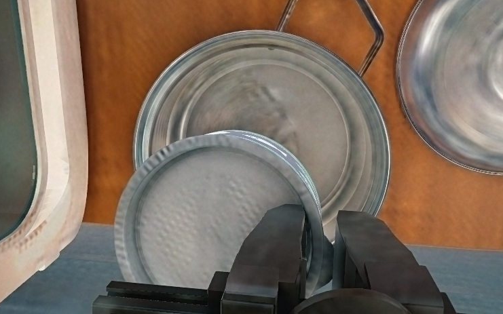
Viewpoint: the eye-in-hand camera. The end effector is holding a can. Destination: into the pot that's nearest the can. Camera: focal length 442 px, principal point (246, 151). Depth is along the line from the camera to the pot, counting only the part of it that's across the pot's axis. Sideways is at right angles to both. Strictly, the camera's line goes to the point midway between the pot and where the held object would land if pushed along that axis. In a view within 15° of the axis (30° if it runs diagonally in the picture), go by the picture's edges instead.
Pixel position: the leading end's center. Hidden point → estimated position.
(234, 216)
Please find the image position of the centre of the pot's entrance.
(256, 164)
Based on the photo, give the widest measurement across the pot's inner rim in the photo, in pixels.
252 px
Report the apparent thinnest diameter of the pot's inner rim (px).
238 px
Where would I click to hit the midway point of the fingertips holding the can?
(319, 243)
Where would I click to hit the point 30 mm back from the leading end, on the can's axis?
(216, 242)
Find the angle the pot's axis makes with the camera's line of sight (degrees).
17 deg
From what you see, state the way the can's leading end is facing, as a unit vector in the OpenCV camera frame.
[0.16, -0.12, 0.98]
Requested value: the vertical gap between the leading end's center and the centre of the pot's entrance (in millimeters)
12.2 mm
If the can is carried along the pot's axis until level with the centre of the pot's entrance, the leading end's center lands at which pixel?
(239, 204)
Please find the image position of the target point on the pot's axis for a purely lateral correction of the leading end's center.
(252, 173)
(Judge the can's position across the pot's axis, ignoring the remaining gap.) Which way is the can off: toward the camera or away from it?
Away from the camera, 18.4 mm.
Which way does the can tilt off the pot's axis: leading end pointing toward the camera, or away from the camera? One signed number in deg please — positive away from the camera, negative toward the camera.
6
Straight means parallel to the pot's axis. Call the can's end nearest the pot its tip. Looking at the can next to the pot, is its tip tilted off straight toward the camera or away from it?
Its tip is tilted off away from the camera.
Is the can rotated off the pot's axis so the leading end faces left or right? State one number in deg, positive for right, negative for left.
4
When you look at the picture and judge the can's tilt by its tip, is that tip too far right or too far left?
The tip is too far right.
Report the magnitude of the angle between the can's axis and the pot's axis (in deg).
7 deg
